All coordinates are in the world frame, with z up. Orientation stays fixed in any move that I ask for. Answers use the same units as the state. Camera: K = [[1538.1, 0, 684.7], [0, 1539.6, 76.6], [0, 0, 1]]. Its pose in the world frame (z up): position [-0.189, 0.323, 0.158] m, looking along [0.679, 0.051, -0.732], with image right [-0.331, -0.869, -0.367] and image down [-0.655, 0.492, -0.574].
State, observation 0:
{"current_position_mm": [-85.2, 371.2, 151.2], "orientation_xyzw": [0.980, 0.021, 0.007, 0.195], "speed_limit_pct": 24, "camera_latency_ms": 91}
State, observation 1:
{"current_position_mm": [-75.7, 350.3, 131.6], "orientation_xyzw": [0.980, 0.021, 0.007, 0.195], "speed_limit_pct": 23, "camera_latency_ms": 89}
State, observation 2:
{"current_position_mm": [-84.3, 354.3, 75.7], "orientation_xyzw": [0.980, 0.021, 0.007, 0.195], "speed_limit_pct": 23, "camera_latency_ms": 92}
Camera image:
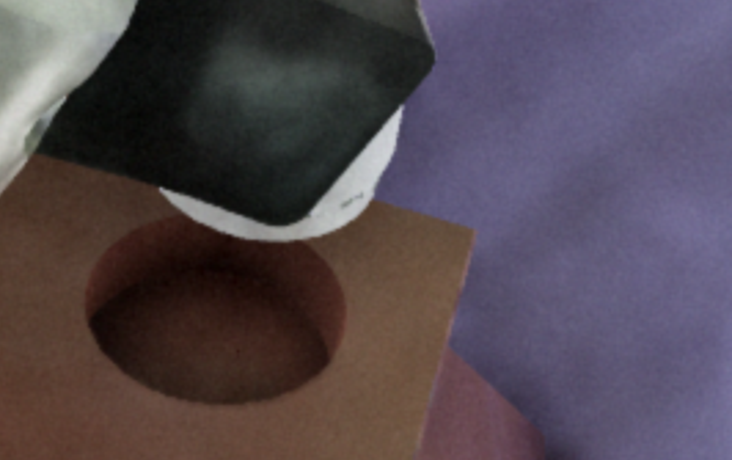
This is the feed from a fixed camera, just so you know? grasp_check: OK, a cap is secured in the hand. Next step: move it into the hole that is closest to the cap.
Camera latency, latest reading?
92 ms
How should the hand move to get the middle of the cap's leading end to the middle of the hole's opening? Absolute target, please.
[-92.8, 363.7, 71.1]
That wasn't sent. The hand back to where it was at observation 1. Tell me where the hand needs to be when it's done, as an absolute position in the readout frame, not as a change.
[-75.7, 350.3, 131.6]
